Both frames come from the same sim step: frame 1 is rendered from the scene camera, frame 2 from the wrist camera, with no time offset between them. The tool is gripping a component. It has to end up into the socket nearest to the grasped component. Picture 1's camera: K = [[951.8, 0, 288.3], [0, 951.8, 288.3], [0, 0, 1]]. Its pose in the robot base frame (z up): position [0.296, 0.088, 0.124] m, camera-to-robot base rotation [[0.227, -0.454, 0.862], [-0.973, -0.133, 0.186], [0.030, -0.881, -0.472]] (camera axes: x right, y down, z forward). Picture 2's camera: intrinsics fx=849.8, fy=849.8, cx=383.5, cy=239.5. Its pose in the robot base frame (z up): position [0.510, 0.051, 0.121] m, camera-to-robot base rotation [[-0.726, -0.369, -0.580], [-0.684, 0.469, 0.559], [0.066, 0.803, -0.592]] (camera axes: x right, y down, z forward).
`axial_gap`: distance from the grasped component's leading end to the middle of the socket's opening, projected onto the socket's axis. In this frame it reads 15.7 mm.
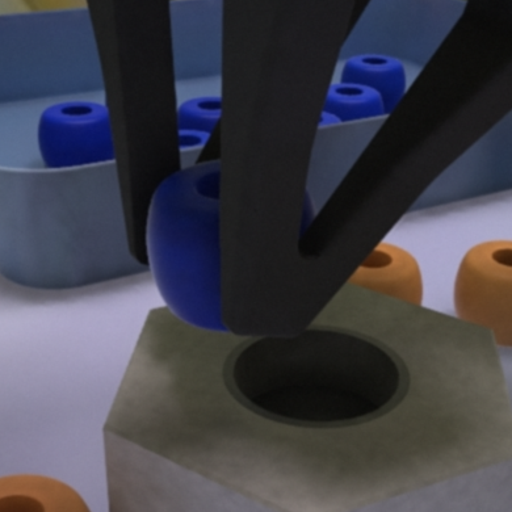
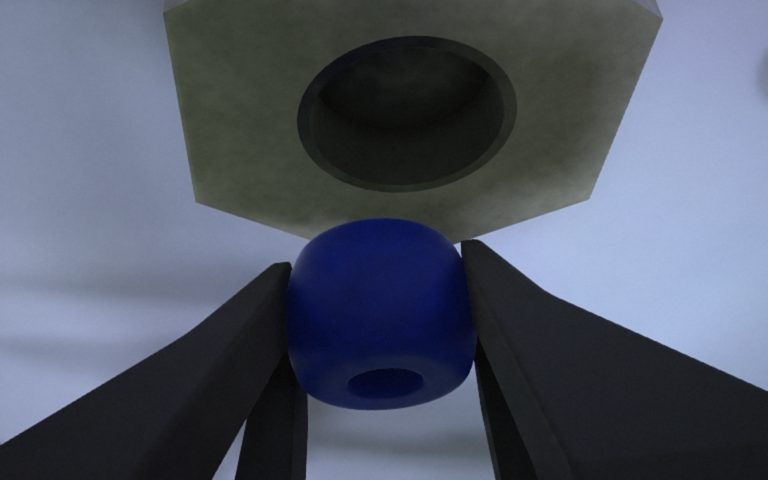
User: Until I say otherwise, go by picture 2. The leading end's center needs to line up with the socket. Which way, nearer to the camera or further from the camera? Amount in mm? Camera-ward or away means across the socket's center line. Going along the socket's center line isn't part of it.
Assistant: 12.5 mm nearer
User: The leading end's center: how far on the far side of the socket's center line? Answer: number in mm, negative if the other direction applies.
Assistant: +12.5
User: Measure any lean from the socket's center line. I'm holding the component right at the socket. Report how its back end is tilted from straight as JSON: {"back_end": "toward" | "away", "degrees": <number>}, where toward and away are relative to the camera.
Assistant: {"back_end": "away", "degrees": 5}
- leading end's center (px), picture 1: x=238, y=297
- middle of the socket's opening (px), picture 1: x=316, y=372
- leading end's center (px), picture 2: x=376, y=255
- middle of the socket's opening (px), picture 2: x=407, y=122
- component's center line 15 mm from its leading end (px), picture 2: x=382, y=344
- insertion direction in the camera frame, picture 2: [-0.07, -0.80, 0.59]
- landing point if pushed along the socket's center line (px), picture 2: x=370, y=178
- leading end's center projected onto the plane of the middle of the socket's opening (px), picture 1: x=237, y=374
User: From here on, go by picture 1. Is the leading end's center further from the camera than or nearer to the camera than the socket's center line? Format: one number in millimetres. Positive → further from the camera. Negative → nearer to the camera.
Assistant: -1.5
